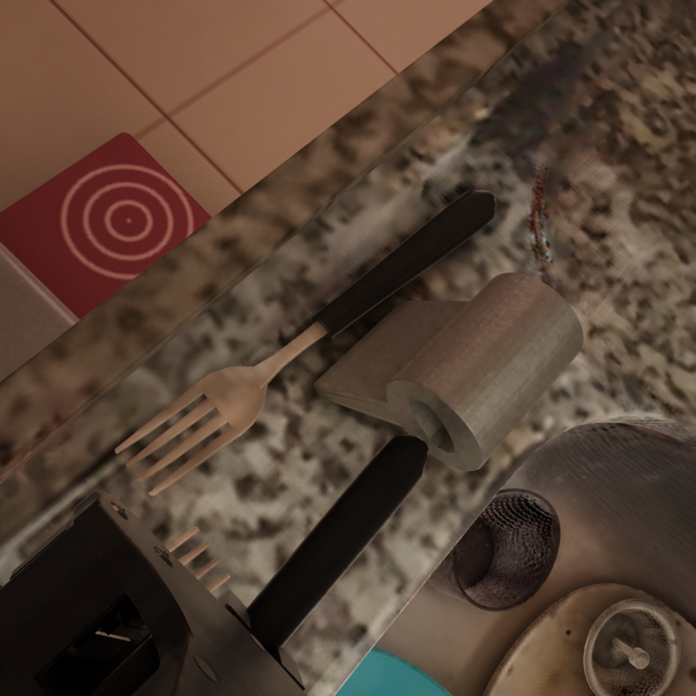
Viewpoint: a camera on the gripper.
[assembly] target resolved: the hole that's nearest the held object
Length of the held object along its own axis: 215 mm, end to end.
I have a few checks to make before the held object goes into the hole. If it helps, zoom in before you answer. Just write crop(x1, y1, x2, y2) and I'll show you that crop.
crop(290, 360, 510, 580)
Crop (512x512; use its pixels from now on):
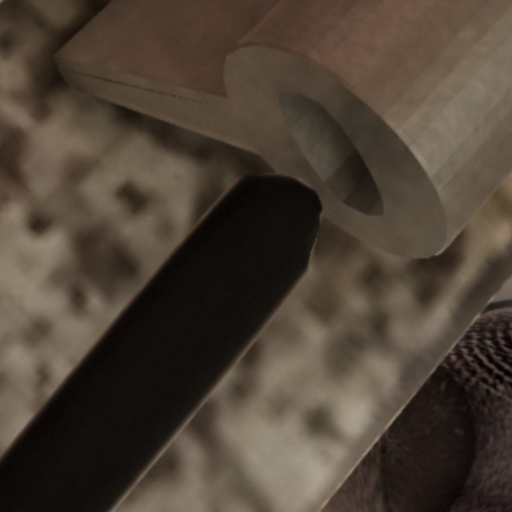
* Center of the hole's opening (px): (331, 154)
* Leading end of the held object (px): (295, 198)
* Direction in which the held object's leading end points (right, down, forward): [0.58, -0.53, 0.62]
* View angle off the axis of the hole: 67 deg
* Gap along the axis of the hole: 5.0 mm
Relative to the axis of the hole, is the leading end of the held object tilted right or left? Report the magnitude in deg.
2 deg left
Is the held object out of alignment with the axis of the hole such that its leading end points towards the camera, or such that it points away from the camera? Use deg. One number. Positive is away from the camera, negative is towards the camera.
15
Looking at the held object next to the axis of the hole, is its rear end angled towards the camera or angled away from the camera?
Towards
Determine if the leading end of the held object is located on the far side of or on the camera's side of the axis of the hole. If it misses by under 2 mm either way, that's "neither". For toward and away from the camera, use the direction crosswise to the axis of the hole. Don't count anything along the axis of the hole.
Far side
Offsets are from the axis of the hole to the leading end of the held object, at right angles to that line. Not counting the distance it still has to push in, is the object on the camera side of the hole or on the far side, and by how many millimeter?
On the far side, 6.9 mm.
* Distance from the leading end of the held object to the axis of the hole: 6.9 mm
